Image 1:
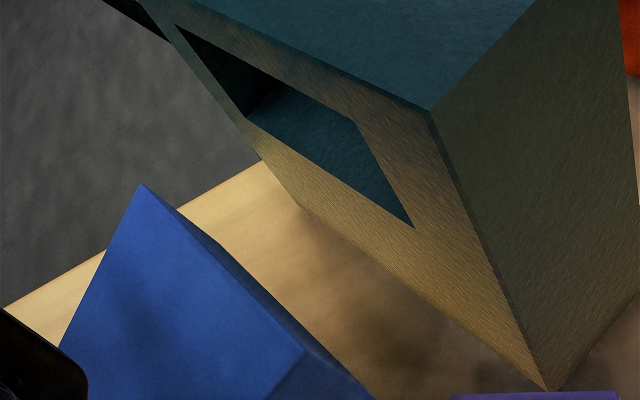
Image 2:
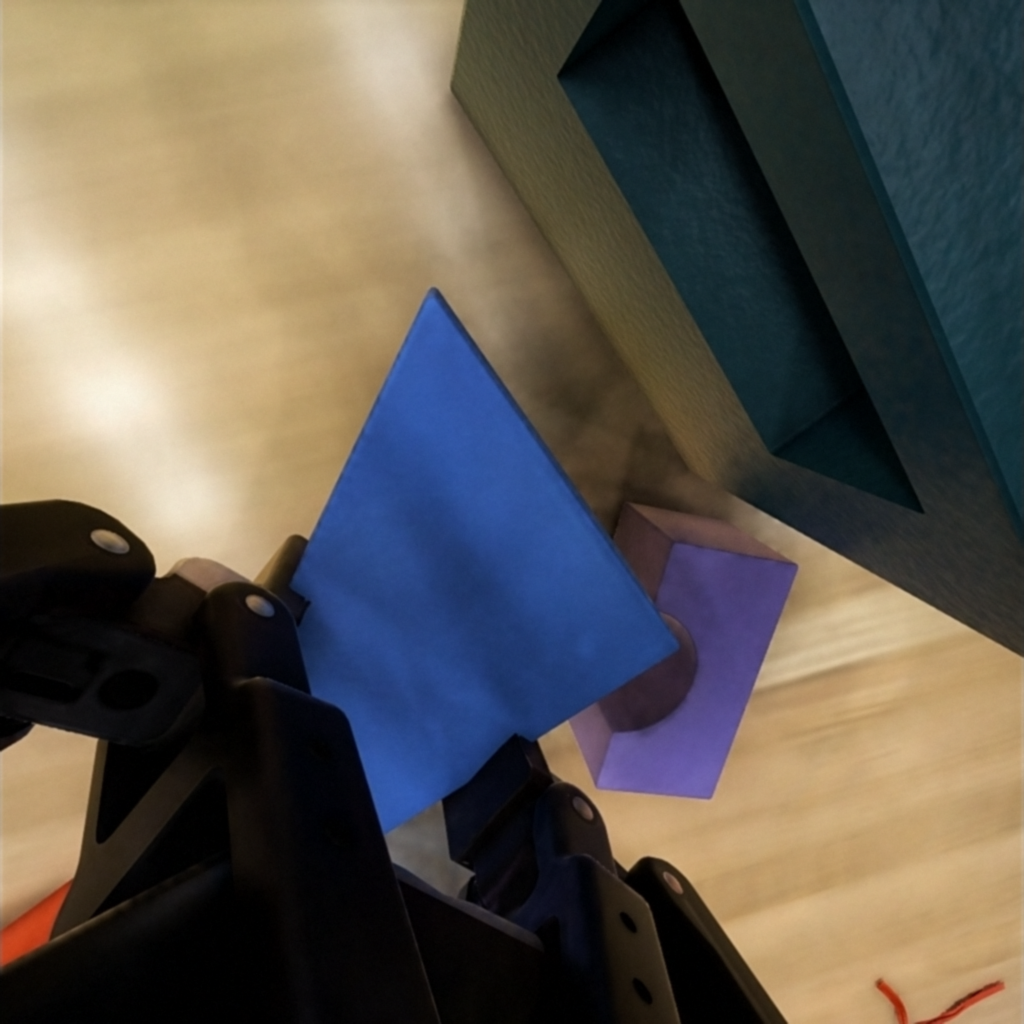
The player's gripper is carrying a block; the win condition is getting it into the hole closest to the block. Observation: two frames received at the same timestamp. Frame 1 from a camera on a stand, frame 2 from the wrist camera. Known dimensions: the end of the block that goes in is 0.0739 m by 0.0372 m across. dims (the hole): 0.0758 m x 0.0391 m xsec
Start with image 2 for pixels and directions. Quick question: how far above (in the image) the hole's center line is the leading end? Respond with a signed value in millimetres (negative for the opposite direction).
-6.3
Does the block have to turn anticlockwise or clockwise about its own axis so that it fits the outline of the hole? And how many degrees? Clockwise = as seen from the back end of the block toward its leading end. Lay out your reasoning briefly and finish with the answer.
Across its leading end, its midline runs from (434, 287) to (650, 597)
Matched to the hole, that would run from (434, 287) to (652, 600)
So it's rolled about 2° clockwise
=> Anticlockwise, 2°
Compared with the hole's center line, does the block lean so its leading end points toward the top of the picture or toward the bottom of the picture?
Down
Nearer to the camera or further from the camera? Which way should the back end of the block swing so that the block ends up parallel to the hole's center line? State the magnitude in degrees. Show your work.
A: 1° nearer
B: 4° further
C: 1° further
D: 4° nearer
Leading end at (555, 461)
50 mm back along its center line: (344, 606)
If it were straight, that would be at (344, 618)
The difference has a component of 6.7 px further from the camera
At about 1.93 px/mm, that's 6.7 / 1.93 = 3.5 mm
Its back end leans asin(3.5 / 50) = 4° that way, so its leading end points nearer to the camera
=> D
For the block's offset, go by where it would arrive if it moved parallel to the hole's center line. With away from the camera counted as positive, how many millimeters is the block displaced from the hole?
22.4 mm
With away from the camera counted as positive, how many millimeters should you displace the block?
-22.4 mm
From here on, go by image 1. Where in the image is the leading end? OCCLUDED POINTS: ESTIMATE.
(252, 283)
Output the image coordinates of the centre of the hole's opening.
(286, 119)
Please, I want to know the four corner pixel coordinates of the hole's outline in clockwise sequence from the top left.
(172, 22), (353, 120), (416, 230), (245, 118)
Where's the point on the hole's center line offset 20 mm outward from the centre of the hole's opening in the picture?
(229, 175)
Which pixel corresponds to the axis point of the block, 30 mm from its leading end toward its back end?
(170, 376)
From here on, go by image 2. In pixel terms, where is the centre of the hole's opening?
(729, 281)
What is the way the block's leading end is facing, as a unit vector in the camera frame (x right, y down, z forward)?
[0.82, -0.56, -0.13]
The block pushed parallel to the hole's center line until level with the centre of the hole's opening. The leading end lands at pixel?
(708, 346)
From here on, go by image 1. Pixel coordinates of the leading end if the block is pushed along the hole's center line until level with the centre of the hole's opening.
(347, 185)
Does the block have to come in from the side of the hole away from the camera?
Yes
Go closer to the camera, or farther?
Closer.
